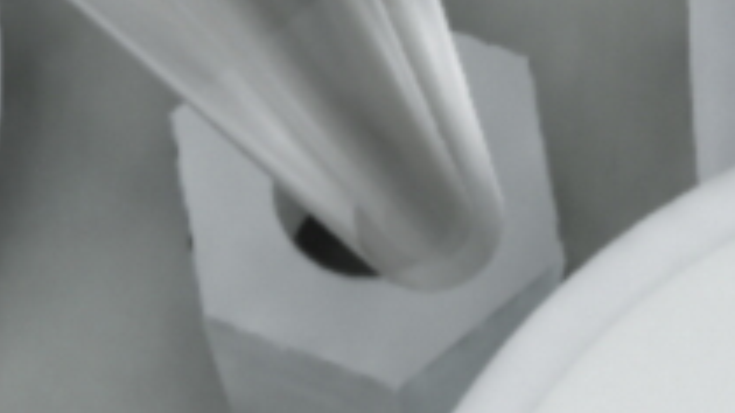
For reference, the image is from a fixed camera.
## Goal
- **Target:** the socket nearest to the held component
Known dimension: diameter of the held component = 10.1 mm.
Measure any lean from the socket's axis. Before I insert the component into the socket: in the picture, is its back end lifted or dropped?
Dropped
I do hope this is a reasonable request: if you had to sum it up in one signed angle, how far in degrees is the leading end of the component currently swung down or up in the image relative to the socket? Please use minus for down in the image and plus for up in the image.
+10°
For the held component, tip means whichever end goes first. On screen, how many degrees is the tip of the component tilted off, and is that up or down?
10°, up
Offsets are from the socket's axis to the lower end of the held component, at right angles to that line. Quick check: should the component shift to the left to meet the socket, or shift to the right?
It should shift to the left.
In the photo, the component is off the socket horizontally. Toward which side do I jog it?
The left side
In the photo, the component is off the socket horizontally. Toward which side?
The right side
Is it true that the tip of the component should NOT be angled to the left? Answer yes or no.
no
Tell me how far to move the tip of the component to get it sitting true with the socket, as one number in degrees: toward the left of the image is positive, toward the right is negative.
2°
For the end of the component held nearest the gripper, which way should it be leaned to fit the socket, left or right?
right
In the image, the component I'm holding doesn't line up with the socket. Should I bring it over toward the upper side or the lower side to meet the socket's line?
upper
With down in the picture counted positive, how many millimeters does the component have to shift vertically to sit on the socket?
-2.5 mm
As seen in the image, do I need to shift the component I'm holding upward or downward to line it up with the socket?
upward
